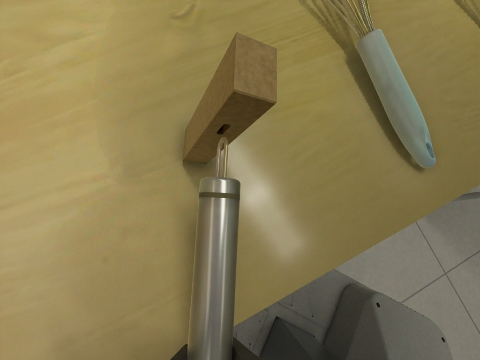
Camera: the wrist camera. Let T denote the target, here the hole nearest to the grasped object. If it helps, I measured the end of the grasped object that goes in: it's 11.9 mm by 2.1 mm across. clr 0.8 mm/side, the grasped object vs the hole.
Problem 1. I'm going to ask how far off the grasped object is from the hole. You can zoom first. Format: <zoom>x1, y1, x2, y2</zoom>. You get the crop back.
<zoom>180, 90, 300, 210</zoom>
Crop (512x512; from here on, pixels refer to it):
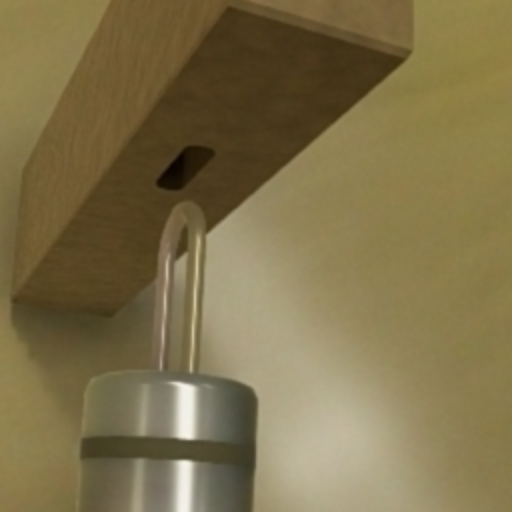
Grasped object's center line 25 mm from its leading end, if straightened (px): (172, 419)
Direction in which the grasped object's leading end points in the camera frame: [0.05, -0.99, 0.14]

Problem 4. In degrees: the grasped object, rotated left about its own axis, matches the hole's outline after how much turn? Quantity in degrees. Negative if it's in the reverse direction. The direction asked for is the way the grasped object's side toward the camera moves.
1
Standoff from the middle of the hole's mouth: 6.2 mm
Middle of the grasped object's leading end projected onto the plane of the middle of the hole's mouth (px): (187, 152)
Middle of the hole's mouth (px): (183, 169)
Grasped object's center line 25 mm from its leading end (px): (170, 421)
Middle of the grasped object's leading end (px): (184, 203)

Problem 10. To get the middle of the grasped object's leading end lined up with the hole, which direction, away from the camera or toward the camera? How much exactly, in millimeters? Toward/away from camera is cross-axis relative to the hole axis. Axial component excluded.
Away, 4.4 mm

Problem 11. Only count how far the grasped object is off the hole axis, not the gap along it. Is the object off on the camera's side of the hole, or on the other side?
the camera's side

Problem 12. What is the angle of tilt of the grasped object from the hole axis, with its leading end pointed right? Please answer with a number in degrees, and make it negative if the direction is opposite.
0

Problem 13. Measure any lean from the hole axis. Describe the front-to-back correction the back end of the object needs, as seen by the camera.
Leaning toward the camera

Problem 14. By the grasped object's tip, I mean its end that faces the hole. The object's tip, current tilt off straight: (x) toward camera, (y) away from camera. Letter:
x
